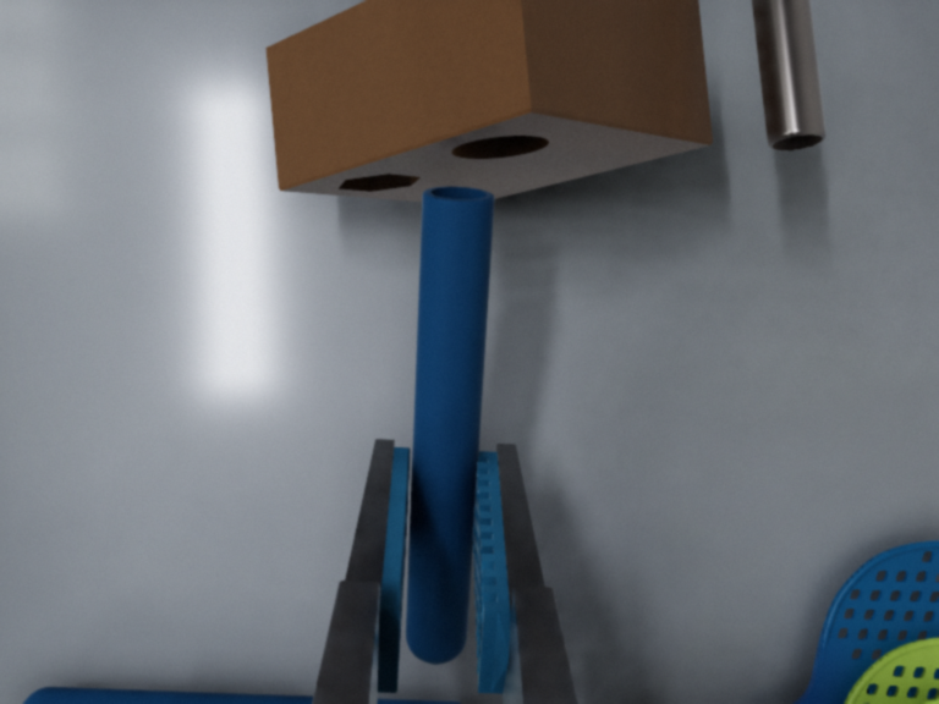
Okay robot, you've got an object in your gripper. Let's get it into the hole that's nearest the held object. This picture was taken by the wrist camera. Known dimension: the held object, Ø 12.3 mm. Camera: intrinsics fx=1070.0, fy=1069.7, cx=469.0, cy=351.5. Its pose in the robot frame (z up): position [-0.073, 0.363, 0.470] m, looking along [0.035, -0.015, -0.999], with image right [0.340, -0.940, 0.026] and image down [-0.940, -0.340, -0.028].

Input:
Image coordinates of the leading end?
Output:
(458, 193)

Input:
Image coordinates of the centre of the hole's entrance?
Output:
(500, 147)

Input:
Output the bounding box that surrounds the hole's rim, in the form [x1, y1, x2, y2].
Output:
[451, 135, 548, 158]

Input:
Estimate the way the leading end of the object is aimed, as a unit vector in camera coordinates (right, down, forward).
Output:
[0.05, -0.94, -0.35]

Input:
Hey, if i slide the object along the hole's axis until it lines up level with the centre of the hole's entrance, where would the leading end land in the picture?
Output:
(454, 148)

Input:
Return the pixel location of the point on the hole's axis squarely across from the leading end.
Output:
(504, 191)

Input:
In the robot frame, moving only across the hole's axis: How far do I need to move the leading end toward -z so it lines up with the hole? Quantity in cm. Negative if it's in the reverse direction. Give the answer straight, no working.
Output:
0.23

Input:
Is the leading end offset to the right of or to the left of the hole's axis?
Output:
left

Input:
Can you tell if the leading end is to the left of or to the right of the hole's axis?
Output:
left

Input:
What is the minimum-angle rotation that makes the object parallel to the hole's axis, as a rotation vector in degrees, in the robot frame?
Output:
[-9, 20, 8]

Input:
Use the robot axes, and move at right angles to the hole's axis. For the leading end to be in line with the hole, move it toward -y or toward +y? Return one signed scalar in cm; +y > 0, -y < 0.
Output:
-0.72

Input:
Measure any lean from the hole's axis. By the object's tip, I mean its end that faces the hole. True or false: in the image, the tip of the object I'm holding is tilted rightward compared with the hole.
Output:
True

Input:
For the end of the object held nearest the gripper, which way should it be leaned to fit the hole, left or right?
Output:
right

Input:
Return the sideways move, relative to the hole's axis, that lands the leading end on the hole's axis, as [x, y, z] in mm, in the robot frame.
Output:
[3.4, -7.2, -2.3]

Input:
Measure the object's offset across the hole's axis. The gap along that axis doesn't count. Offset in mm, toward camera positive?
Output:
2.7 mm

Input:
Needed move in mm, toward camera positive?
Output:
-2.7 mm

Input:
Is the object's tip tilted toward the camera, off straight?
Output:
Yes.

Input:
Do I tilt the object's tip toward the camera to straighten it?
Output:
No.
